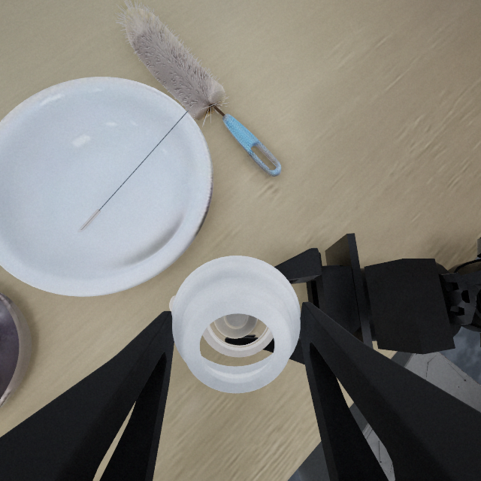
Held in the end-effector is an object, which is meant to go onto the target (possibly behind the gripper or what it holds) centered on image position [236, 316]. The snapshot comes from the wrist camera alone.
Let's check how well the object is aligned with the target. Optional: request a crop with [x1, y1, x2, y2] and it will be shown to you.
[100, 240, 320, 460]
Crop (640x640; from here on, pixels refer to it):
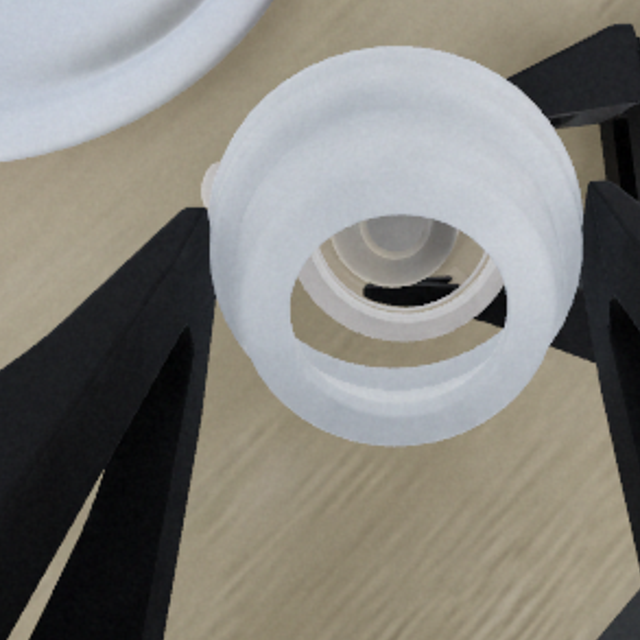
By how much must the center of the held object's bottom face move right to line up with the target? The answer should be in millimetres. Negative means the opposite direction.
0
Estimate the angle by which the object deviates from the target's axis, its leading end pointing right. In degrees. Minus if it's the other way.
0
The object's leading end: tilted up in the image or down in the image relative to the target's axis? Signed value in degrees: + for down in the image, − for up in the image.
-25
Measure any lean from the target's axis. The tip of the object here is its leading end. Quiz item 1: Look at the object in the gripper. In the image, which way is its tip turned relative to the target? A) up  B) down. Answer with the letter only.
A
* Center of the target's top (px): [396, 221]
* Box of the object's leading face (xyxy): [211, 44, 577, 383]
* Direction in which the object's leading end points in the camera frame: [-0.03, -0.20, 0.98]
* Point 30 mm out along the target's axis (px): [400, 227]
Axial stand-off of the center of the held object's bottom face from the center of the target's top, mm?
Can't tell exactly when looking along the axis: probably 16 to 31 mm. A side view would settle it.
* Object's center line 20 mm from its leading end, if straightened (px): [399, 225]
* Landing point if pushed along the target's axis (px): [393, 218]
